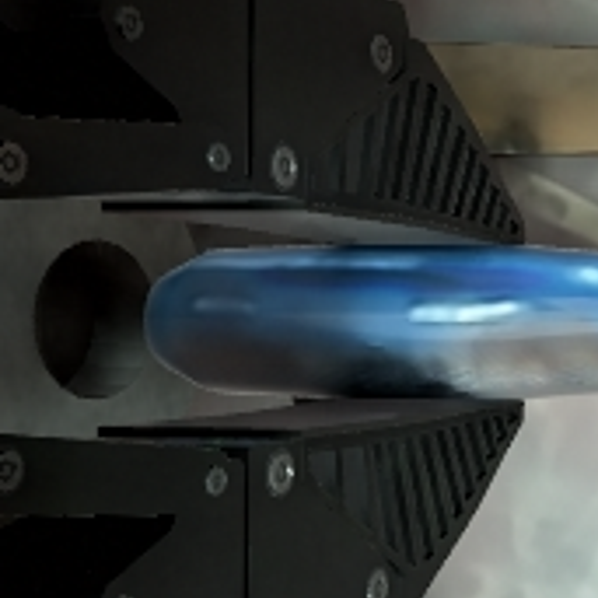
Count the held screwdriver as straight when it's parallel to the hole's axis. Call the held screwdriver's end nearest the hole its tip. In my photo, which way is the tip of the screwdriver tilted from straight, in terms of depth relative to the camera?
Toward the camera

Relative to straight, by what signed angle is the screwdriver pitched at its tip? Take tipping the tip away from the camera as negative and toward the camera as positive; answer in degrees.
+2°

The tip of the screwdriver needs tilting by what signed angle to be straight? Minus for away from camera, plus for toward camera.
-2°

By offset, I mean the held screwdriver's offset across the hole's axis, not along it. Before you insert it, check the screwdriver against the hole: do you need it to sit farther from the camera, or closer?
Closer

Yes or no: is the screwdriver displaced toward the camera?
No

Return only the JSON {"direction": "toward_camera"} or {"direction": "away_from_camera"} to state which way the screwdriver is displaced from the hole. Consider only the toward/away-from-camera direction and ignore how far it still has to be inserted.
{"direction": "away_from_camera"}
